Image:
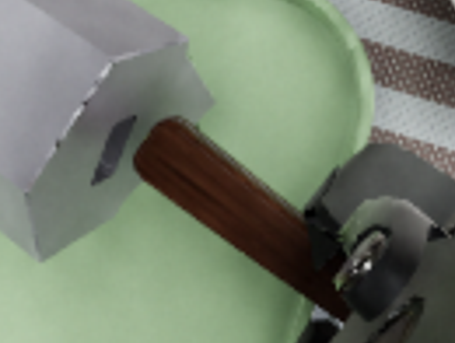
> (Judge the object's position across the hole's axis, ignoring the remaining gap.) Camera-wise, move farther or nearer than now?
Nearer

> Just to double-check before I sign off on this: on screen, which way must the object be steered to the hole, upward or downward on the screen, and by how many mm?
Downward, 7 mm

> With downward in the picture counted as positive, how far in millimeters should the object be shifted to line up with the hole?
+7 mm

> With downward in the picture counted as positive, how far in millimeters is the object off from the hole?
-7 mm

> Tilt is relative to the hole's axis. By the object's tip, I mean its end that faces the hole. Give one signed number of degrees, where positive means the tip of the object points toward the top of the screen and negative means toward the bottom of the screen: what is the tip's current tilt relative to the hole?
3.3

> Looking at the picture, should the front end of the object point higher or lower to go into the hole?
lower

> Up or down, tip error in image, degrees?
Up 3.3°

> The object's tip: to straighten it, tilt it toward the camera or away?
Away, by 12.5°.

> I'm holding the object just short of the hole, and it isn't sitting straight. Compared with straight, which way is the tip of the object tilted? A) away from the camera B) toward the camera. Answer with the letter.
B

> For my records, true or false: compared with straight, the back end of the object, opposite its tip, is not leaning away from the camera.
False
